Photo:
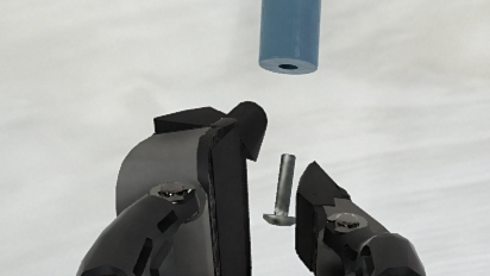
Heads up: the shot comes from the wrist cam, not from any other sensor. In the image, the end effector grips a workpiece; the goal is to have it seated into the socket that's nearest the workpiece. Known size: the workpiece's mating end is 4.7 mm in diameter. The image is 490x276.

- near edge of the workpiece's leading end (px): [288, 153]

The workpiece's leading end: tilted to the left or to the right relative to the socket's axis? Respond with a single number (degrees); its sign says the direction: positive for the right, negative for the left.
4
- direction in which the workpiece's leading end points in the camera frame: [0.13, -0.99, -0.02]
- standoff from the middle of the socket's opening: 28.6 mm
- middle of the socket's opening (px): [288, 66]
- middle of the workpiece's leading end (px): [288, 154]
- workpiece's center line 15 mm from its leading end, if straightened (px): [286, 201]
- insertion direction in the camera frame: [0.05, -1.00, -0.03]
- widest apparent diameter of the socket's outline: 20 px
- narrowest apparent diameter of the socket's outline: 5 px
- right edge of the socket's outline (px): [298, 67]
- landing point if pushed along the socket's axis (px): [293, 64]

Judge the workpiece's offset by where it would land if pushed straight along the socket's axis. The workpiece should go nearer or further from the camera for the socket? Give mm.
Further, 2.9 mm.

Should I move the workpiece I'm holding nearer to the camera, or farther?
I should move it farther.
